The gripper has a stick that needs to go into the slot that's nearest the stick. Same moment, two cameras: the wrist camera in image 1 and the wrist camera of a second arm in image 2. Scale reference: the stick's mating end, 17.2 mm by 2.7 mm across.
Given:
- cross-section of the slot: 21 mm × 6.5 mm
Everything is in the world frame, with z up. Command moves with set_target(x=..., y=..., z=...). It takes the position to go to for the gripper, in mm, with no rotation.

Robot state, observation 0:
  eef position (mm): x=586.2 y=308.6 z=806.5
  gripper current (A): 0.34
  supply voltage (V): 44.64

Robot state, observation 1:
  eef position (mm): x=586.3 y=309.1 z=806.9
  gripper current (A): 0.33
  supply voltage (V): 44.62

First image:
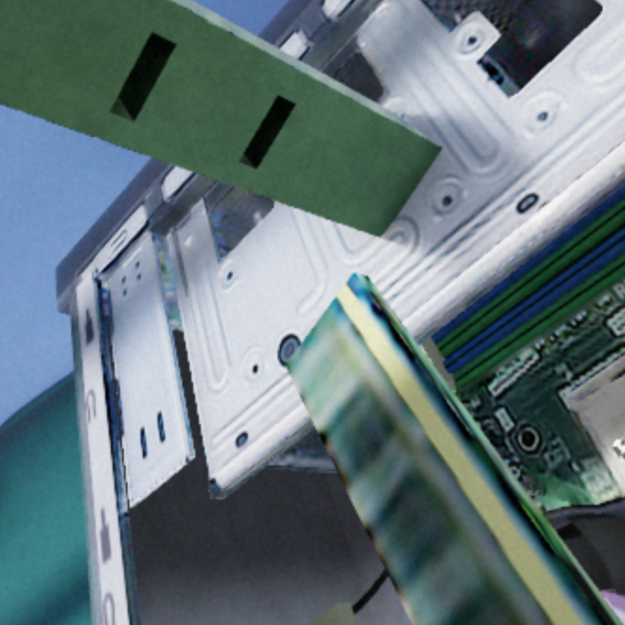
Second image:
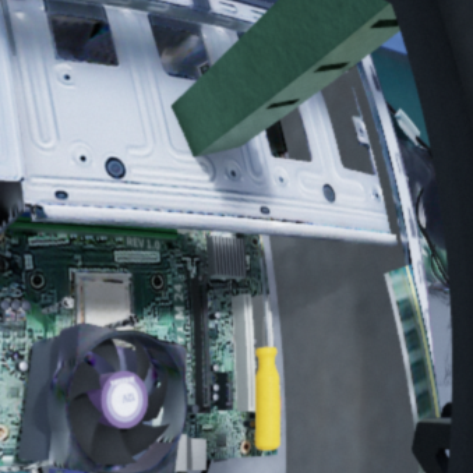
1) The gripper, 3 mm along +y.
set_target(x=586.3, y=312.1, z=806.9)
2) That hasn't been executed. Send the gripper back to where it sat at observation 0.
set_target(x=586.2, y=308.6, z=806.5)
